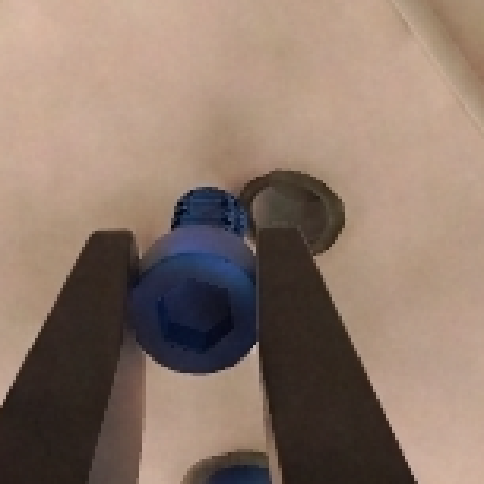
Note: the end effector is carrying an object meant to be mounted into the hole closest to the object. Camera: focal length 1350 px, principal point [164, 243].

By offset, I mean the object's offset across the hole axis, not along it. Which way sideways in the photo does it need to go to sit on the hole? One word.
right
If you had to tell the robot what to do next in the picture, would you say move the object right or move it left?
I'd say move it right.
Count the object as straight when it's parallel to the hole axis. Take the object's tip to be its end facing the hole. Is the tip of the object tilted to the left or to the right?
The tip is tilted to the left.
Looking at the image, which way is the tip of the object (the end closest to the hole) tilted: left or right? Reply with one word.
left
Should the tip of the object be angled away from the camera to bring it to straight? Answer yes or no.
no
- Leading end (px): [209, 219]
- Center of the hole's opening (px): [289, 216]
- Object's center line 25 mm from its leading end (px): [198, 302]
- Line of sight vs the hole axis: 35°
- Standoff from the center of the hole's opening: 4 mm
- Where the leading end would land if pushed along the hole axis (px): [216, 199]
